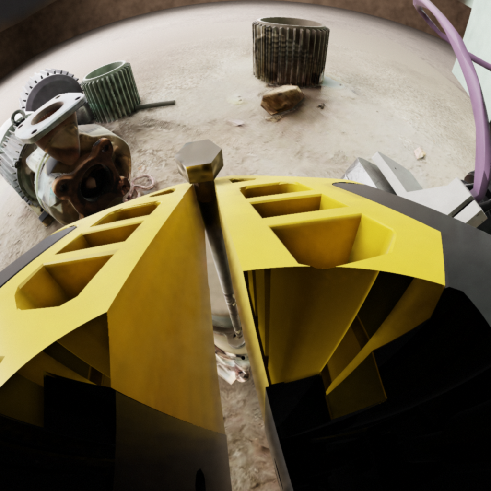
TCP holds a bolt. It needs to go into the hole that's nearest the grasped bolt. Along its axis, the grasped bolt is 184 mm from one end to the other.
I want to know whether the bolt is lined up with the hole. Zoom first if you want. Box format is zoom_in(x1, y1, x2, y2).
zoom_in(170, 290, 270, 390)
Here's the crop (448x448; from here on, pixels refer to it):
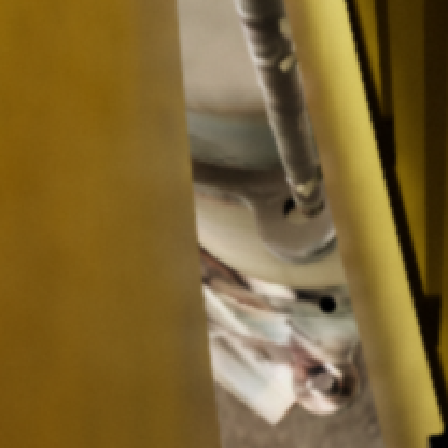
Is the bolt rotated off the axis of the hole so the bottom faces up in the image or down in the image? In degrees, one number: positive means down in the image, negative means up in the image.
1
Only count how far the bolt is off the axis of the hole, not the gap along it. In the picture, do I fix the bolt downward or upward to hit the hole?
Fix it upward in the picture.
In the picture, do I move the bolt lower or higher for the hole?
Move it higher in the picture.
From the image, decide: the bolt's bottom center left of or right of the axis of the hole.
Right
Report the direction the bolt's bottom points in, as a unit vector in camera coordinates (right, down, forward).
[0.03, 0.53, 0.85]
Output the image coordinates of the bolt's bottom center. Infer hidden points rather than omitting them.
(310, 204)
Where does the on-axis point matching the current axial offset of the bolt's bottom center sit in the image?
(294, 199)
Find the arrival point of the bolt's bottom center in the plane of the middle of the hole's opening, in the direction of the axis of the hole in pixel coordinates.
(313, 214)
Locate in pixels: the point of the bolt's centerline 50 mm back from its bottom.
(293, 137)
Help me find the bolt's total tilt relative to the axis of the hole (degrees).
1°
